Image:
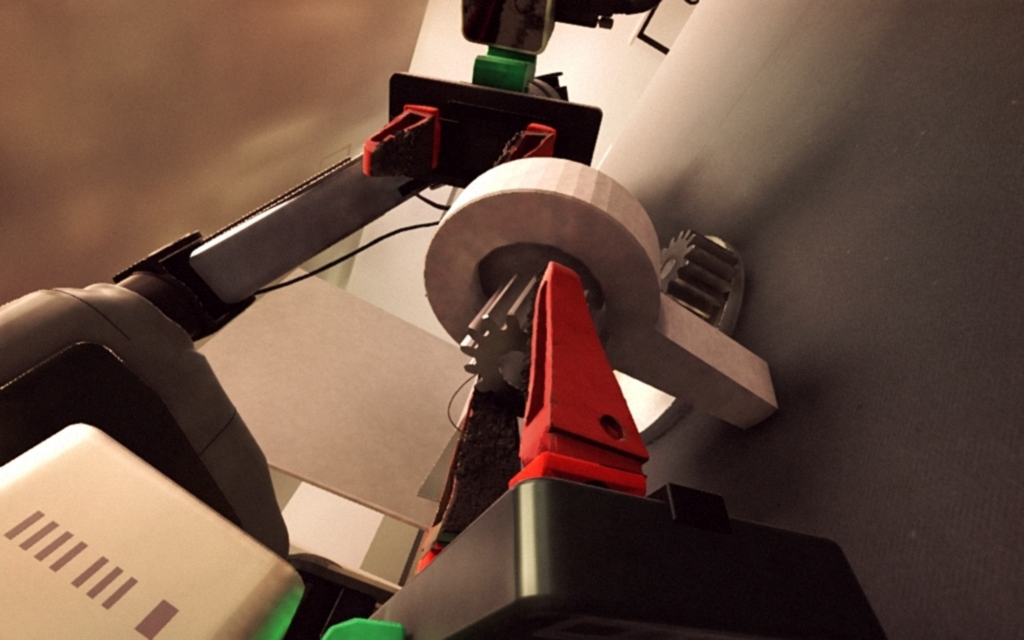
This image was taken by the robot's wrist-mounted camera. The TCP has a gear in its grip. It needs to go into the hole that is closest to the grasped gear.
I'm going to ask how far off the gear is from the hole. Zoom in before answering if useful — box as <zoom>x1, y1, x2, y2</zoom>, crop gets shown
<zoom>440, 160, 720, 440</zoom>
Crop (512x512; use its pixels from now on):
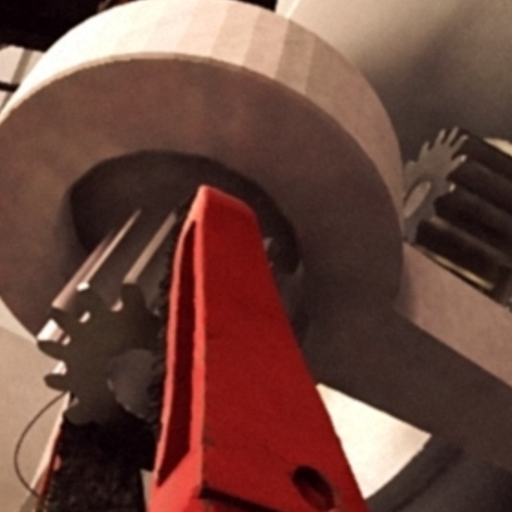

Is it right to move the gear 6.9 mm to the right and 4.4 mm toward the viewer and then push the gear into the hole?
No. That move goes the wrong way. Swing the gear's tail end 9° to the right and 2° away from the viewer, pivoting on its leading end. Move the gear 6.9 mm to the left and 4.4 mm toward the viewer. Then guide it straight in.
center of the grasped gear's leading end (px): [199, 300]
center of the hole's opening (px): [173, 260]
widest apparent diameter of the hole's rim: 253 px
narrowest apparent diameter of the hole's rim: 194 px
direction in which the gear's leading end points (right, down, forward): [0.38, -0.56, 0.74]
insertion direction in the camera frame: [0.24, -0.64, 0.73]
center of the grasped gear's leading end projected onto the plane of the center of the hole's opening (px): [203, 288]
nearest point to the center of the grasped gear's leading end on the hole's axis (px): [169, 273]
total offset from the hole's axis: 8.2 mm
